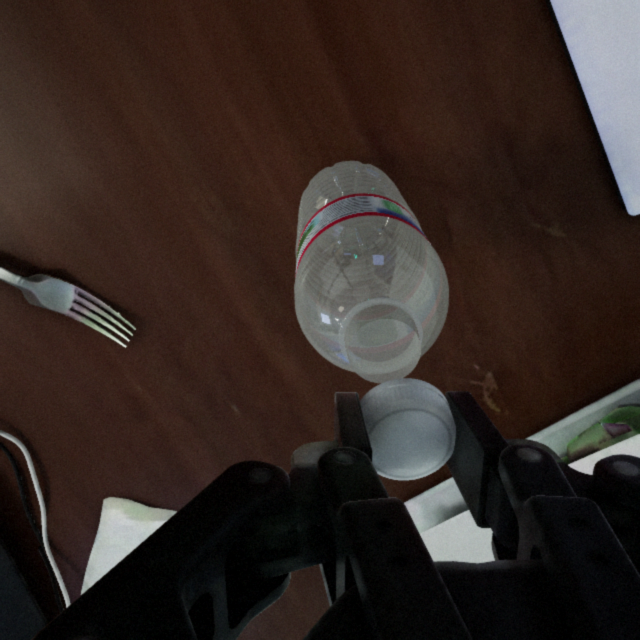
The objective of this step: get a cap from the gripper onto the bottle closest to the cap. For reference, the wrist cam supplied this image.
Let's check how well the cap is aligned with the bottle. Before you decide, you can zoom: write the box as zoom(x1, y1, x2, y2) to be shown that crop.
zoom(250, 270, 480, 500)
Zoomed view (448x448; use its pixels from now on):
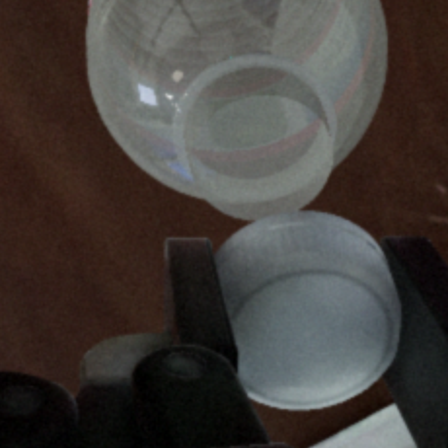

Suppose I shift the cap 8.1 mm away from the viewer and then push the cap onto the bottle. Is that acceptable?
Not yet. That move goes the wrong way. Shift the cap 8.1 mm toward the viewer. Then push it straight on.

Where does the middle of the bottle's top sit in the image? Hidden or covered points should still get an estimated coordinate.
(261, 159)

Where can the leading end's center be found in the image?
(295, 290)

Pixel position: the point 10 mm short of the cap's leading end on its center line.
(306, 331)

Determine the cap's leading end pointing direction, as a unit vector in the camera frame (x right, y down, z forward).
[-0.03, -0.44, 0.90]

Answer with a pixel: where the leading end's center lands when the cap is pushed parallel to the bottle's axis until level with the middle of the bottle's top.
(272, 198)
